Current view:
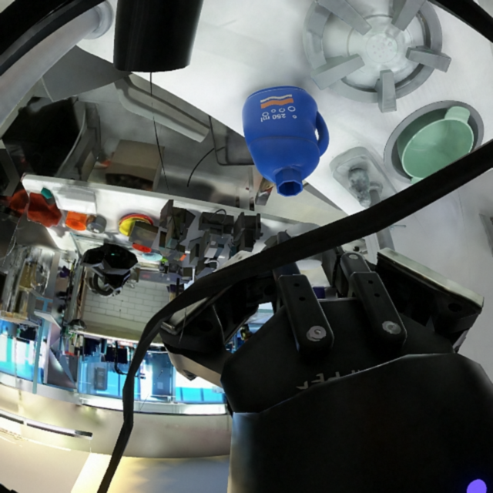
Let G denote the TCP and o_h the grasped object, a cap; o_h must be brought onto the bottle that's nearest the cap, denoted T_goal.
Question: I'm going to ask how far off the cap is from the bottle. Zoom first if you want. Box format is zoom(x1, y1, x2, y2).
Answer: zoom(230, 160, 360, 290)
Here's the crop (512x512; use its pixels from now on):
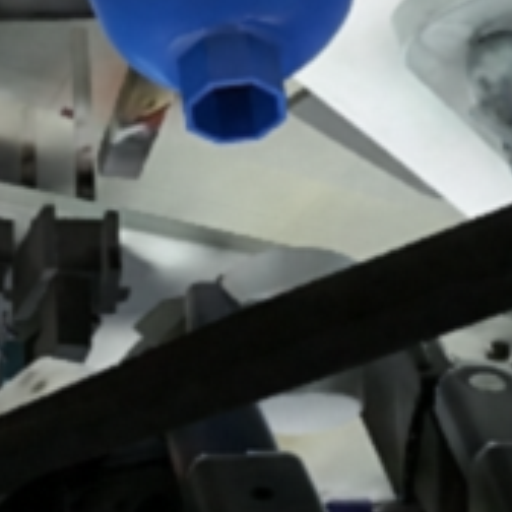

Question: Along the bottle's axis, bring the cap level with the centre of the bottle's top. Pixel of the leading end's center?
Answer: (269, 118)

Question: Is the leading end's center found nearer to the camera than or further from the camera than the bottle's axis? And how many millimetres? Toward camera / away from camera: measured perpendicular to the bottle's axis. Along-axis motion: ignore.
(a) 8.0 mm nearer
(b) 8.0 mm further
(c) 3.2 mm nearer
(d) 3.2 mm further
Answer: d

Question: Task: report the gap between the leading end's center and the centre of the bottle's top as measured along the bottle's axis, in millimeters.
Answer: 34.3 mm

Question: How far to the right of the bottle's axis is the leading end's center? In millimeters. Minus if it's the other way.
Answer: 6.0

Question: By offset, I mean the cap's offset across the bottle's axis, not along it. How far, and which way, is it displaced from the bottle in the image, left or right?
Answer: 6.0 mm right

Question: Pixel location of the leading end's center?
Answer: (293, 282)

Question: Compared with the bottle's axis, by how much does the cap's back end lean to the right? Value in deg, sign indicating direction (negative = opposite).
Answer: -2

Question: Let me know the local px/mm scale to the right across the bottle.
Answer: 5.5

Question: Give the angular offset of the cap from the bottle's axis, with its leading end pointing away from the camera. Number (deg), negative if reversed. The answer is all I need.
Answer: 0

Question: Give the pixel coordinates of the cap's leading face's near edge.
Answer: (290, 244)

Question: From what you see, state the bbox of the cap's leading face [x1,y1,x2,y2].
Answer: [219, 244, 368, 316]

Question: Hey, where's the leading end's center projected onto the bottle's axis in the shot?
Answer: (257, 278)

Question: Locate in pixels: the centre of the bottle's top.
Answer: (235, 112)
